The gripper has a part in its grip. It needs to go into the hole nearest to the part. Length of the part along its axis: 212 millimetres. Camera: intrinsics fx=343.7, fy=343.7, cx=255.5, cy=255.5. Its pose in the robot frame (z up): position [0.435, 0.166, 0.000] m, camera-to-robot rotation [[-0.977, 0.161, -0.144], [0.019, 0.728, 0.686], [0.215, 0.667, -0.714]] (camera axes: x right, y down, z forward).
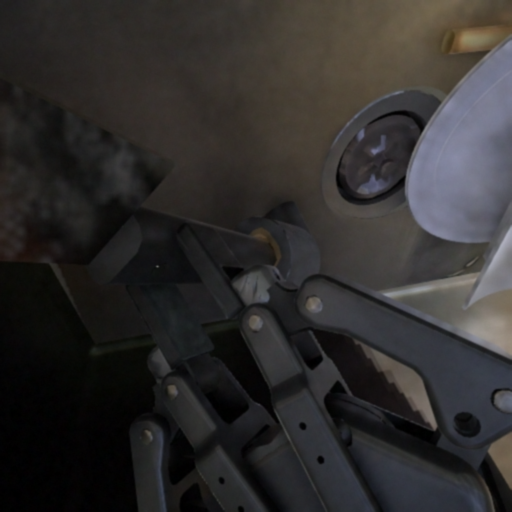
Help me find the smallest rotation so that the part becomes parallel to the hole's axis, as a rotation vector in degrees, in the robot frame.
[2, 7, 6]
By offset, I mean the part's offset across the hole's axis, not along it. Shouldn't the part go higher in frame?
Yes
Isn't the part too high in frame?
No
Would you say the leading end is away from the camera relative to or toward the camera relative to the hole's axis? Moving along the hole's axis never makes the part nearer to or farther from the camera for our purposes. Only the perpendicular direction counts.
Toward
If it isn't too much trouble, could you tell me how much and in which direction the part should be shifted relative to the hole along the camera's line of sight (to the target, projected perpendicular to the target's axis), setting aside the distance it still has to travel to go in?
4.3 mm away from the camera
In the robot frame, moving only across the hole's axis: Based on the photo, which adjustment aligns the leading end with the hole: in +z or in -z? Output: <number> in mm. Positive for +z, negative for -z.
-3.8
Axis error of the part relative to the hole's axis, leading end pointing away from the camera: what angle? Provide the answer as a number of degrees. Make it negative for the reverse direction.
9
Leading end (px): (256, 260)
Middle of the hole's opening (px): (254, 257)
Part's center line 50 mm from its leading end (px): (214, 256)
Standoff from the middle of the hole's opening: 3.8 mm
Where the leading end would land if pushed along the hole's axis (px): (259, 261)
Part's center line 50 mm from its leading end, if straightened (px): (201, 255)
